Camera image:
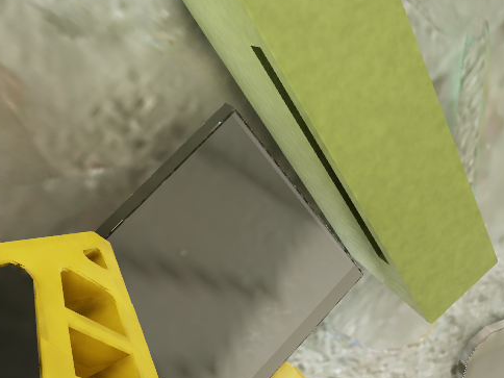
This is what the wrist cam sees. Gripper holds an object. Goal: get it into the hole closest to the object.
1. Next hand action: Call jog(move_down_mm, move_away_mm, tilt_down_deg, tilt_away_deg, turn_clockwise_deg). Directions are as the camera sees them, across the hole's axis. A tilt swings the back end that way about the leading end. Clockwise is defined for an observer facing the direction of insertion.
jog(-2.9, -2.7, -6, 0, -9)

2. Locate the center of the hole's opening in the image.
[331, 172]

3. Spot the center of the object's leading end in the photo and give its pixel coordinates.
[308, 205]

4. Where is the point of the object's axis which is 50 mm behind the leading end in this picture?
[179, 342]

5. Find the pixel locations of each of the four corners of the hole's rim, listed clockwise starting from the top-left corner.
[249, 45], [260, 47], [390, 266], [378, 256]

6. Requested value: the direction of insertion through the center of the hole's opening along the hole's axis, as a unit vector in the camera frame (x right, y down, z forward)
[0.77, -0.63, 0.11]

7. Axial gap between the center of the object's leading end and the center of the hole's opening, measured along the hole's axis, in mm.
10 mm

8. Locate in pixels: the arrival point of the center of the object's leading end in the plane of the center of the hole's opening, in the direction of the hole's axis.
[336, 182]
